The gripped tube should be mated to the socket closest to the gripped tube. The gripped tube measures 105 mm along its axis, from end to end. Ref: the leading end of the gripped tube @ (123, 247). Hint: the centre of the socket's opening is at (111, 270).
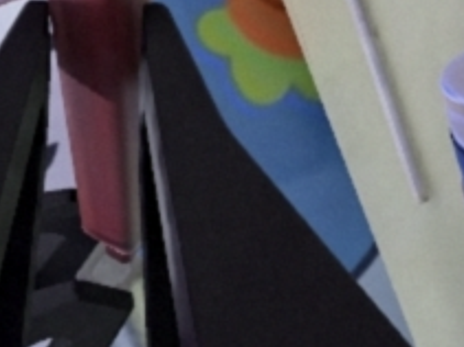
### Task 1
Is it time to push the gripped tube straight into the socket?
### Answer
No. Swing the gripped tube's tail end 7.5° to the left, pivoting on its leading end. Move the gripped tube 3.9 mm to the left and 2.9 mm nearer to the camera. Then push it straight in.
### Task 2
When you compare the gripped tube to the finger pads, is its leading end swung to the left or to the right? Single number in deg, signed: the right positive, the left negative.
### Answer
4.2
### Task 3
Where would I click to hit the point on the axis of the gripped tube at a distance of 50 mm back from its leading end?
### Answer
(109, 107)
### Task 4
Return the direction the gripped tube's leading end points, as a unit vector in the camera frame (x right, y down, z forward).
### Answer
[0.10, 0.65, 0.75]
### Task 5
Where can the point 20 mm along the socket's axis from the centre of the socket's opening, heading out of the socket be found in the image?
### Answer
(93, 228)
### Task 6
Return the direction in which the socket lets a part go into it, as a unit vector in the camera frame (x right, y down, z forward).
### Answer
[0.22, 0.60, 0.77]
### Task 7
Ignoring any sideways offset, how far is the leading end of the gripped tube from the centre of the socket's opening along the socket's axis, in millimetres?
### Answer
1.5 mm
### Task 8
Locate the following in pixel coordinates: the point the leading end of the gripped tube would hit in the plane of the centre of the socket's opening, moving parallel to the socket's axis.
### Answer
(124, 250)
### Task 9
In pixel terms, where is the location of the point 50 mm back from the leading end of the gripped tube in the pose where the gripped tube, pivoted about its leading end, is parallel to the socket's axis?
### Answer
(73, 122)
